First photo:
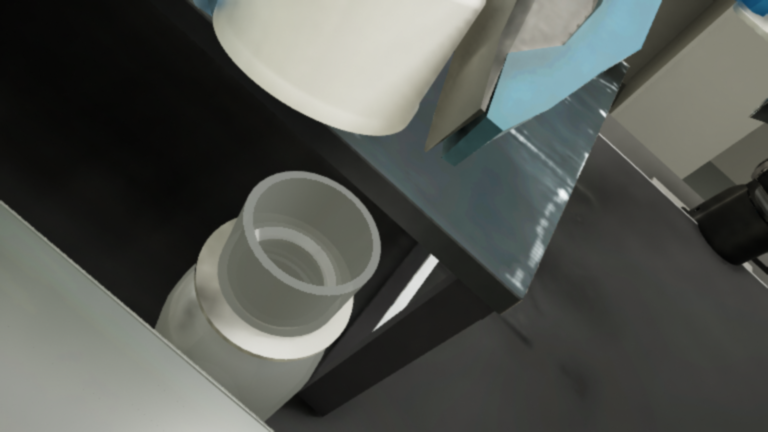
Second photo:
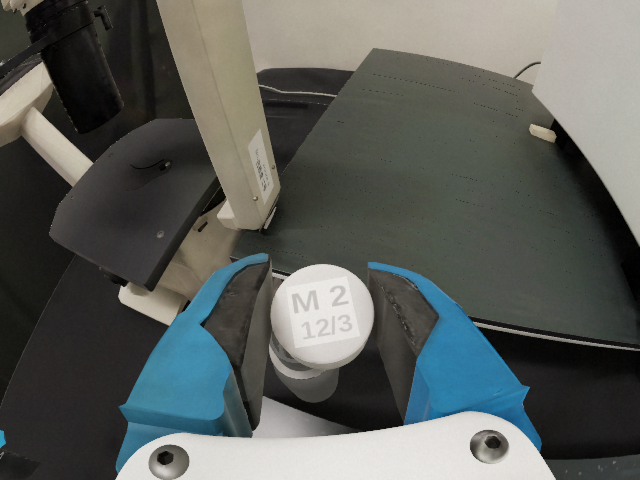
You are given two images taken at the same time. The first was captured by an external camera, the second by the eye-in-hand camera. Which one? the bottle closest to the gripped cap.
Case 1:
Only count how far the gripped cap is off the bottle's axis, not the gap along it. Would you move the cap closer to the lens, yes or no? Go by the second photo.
No
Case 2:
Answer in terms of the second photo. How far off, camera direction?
11.2 mm too close to the camera.
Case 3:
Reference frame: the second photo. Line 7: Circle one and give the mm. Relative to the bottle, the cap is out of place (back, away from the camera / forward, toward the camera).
Forward, toward the camera, 11.2 mm
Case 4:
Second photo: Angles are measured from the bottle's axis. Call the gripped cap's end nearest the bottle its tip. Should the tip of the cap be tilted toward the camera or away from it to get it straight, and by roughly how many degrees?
Toward the camera, 9°
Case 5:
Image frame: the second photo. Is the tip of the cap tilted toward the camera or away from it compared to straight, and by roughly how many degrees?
Away from the camera, 9°
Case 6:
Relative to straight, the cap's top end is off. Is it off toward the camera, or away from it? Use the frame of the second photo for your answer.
toward
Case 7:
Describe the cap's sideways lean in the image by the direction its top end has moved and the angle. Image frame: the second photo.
Left, 3°
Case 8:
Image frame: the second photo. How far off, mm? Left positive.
-14.6 mm
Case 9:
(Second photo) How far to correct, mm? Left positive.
14.6 mm
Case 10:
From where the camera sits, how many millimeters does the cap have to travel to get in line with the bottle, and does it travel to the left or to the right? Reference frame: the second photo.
14.6 mm, to the left
